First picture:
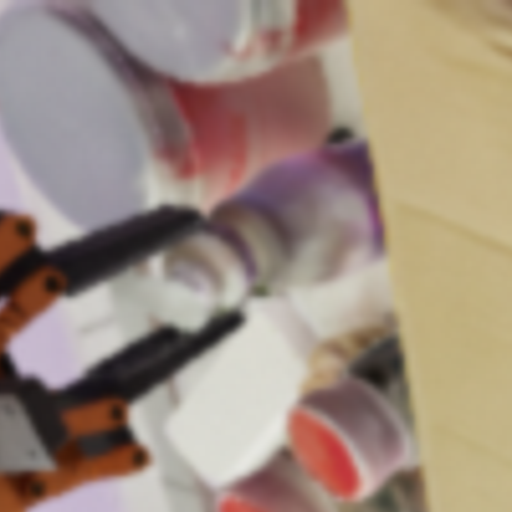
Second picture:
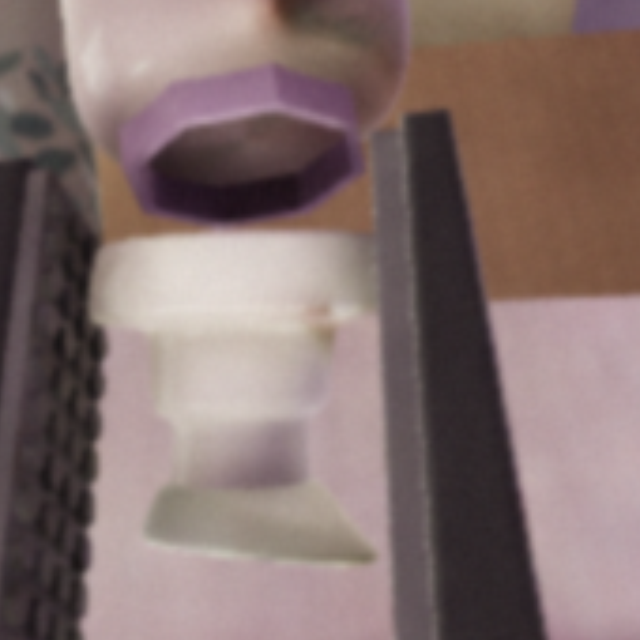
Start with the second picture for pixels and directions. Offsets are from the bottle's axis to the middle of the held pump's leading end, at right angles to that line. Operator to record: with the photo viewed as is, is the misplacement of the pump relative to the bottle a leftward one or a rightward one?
Leftward

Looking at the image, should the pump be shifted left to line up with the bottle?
No

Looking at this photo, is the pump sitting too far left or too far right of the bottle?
It's sitting too far left.

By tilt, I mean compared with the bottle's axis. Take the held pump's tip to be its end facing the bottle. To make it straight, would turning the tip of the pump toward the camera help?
No

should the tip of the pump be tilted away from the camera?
yes

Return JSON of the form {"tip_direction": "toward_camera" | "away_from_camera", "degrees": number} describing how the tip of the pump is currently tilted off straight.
{"tip_direction": "toward_camera", "degrees": 20.0}

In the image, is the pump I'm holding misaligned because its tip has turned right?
Yes

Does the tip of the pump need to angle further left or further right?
Further left
